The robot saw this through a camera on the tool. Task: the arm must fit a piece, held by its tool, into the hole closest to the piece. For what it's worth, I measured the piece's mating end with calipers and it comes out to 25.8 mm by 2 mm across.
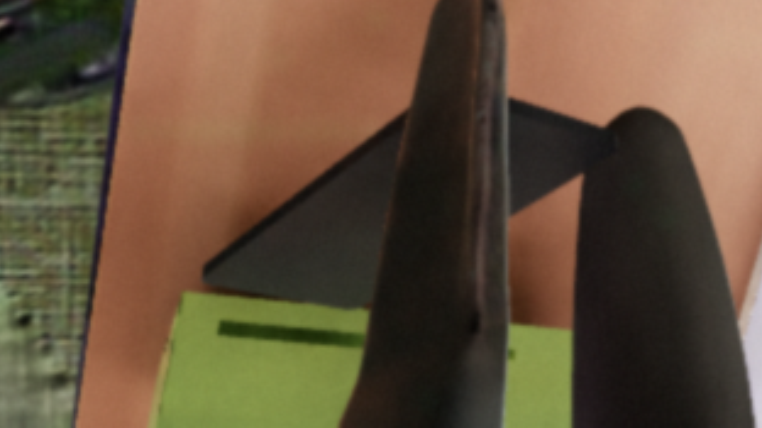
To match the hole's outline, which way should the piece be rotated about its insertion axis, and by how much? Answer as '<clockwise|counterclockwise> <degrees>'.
clockwise 2
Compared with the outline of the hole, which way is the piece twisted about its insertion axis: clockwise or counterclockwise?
It's twisted counterclockwise.
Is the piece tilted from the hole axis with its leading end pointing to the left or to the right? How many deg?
left, 17 degrees
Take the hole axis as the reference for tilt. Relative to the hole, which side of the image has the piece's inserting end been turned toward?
Left
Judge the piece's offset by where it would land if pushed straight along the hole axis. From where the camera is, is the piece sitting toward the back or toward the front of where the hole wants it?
front
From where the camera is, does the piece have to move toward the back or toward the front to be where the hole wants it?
back
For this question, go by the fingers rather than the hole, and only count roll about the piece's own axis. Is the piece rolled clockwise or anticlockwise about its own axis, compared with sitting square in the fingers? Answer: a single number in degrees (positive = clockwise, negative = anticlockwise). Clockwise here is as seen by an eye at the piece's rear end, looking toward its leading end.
-1
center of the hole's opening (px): (294, 334)
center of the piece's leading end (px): (279, 291)
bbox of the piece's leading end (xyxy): [197, 269, 354, 311]
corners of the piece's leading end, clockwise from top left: (199, 269), (354, 298), (353, 311), (197, 283)
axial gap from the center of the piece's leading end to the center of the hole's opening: 36.2 mm
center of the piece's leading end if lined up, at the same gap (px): (335, 252)
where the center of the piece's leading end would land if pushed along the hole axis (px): (244, 371)
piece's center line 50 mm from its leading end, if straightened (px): (347, 134)
